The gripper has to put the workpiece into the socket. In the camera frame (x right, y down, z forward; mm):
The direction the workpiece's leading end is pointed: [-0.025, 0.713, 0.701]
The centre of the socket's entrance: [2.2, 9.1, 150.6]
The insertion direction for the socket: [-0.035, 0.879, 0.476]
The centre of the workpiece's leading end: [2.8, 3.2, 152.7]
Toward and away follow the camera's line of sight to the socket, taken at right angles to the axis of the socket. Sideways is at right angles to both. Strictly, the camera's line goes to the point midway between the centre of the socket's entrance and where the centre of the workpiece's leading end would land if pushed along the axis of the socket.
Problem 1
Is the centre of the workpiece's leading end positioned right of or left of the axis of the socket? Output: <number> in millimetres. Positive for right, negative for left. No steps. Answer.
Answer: 0.2

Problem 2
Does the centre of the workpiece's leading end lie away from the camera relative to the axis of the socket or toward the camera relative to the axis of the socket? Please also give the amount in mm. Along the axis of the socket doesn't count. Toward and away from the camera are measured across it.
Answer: away, 4.6 mm

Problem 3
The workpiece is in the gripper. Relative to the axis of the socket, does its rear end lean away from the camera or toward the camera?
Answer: toward
